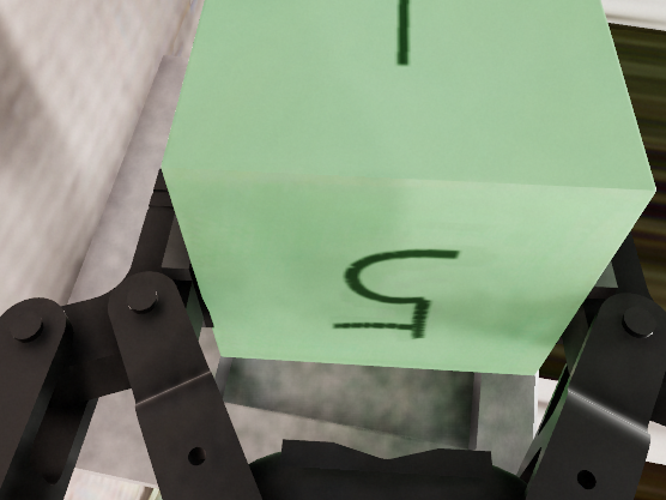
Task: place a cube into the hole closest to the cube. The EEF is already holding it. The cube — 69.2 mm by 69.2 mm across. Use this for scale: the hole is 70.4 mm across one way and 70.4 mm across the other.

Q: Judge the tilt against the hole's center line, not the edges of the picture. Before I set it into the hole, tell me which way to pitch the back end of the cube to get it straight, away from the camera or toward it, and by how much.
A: Toward the camera by 8°
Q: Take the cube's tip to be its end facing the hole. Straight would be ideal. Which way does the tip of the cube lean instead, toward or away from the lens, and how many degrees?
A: Toward the lens, 8°
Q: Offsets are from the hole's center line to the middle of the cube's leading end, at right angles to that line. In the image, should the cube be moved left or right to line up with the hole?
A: Left
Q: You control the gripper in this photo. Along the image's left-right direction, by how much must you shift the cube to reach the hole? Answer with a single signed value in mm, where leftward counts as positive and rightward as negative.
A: +4.2 mm
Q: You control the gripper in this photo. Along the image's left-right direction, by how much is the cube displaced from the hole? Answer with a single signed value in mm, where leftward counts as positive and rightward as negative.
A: -4.2 mm
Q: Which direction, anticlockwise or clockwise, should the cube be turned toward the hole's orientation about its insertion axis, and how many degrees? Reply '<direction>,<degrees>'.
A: clockwise,7
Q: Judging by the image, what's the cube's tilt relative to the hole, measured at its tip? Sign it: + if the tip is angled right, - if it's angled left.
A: -2°
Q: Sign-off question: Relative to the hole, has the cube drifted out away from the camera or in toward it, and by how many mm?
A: Out away from the camera, 5.9 mm
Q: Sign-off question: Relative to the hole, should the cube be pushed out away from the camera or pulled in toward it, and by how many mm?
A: In toward the camera, 5.9 mm
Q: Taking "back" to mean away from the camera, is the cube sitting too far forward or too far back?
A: too far back
